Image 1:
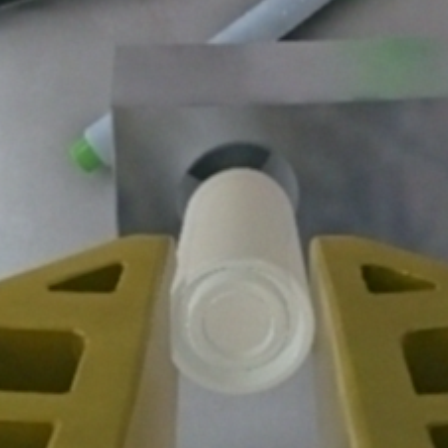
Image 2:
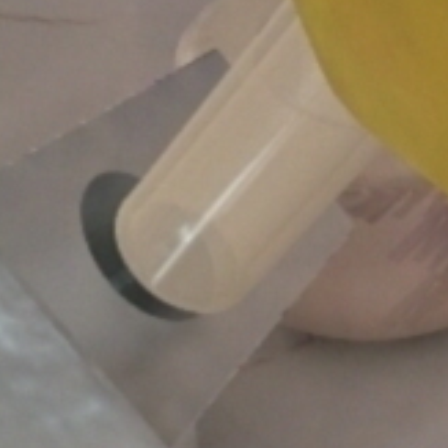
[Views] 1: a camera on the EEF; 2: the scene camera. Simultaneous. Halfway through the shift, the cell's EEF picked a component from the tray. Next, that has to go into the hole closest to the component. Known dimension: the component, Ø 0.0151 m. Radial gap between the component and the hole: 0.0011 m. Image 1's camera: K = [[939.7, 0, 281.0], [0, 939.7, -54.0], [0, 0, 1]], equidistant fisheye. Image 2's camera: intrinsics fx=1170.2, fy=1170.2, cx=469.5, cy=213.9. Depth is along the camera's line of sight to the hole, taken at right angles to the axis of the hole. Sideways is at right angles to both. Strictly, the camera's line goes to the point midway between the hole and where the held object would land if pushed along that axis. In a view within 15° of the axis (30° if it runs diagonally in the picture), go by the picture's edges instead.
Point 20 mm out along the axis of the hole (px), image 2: (294, 140)
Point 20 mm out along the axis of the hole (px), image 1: (256, 264)
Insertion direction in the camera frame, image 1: [-0.15, -0.15, 0.98]
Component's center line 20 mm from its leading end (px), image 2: (293, 123)
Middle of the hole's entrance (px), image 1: (238, 198)
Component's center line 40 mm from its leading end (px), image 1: (238, 324)
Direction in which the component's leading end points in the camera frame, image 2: [-0.62, 0.60, 0.50]
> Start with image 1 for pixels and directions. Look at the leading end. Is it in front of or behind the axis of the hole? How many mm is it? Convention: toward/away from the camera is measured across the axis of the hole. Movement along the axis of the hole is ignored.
Behind, 2.3 mm
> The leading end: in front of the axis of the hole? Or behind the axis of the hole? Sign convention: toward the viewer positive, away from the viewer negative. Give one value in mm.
-2.3
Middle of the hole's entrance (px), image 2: (150, 245)
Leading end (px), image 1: (240, 221)
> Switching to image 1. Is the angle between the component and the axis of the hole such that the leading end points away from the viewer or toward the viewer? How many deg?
Away, 12°
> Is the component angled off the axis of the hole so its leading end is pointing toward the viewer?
No
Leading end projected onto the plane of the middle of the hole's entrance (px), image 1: (237, 213)
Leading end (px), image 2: (183, 251)
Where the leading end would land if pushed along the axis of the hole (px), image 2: (165, 264)
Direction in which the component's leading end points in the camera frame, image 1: [-0.04, 0.03, 1.00]
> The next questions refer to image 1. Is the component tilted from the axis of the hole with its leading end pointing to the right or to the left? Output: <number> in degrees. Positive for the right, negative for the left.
4
